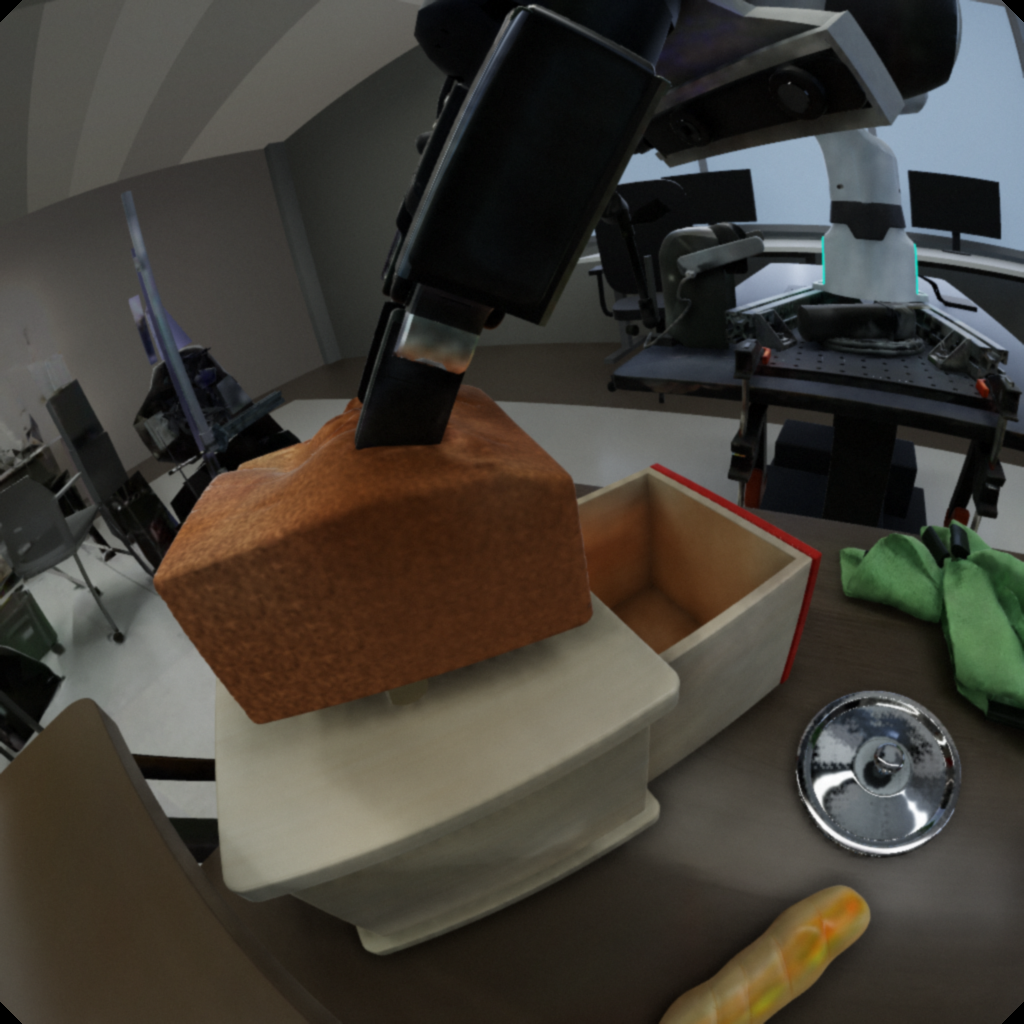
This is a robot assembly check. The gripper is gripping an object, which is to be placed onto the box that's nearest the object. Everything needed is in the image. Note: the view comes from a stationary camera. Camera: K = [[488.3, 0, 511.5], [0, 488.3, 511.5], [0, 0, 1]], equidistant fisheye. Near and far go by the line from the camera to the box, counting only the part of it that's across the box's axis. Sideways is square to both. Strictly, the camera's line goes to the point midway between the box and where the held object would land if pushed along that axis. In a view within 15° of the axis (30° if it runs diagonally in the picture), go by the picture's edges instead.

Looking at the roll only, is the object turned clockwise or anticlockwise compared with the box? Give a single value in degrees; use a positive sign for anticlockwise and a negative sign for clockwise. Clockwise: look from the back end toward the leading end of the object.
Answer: -9
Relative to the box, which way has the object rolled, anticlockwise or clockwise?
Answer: clockwise
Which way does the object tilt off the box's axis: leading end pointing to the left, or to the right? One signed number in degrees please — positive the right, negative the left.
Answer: -1
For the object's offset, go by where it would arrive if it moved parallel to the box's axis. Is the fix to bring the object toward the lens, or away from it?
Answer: Toward the lens, 10 mm.
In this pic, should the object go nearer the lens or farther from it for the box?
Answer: Nearer
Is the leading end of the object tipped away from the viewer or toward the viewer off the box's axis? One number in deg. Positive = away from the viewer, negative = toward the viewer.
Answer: -1
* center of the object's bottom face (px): [402, 587]
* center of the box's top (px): [386, 646]
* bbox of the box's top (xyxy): [219, 493, 690, 897]
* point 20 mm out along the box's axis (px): [366, 607]
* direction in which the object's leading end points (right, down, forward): [0.19, 0.84, 0.50]
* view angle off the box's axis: 49°
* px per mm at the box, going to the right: 2.7
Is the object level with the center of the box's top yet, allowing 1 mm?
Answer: no
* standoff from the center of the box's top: 14 mm
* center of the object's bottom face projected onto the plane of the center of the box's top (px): [414, 615]
